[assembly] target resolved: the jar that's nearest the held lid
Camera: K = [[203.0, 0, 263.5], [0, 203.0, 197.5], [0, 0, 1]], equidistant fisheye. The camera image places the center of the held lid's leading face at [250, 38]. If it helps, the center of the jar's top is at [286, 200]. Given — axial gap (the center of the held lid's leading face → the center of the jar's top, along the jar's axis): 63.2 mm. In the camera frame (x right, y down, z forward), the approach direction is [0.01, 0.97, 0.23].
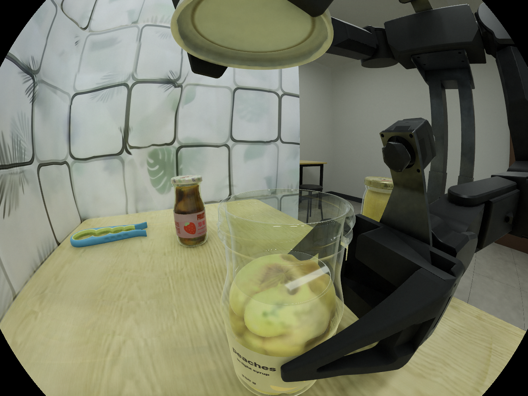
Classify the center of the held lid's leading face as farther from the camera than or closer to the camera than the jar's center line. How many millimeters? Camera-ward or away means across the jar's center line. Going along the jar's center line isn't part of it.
8.0 mm closer
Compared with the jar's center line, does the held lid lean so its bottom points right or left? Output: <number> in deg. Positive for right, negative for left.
-4
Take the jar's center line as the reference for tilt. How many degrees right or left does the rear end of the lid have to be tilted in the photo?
4° left.
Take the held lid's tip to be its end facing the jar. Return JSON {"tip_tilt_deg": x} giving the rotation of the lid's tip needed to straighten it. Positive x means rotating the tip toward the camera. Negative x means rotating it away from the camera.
{"tip_tilt_deg": -3}
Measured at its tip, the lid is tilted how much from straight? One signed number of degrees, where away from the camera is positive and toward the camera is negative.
-3°
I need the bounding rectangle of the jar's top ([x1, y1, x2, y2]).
[218, 188, 352, 224]
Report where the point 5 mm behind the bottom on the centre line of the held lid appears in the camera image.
[252, 28]
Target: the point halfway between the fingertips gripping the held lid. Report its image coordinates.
[237, 47]
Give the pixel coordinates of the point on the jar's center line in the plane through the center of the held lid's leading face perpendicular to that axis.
[285, 47]
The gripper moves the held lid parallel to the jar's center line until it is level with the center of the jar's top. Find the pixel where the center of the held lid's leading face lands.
[251, 206]
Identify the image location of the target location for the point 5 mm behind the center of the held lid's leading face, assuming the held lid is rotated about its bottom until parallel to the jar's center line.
[250, 28]
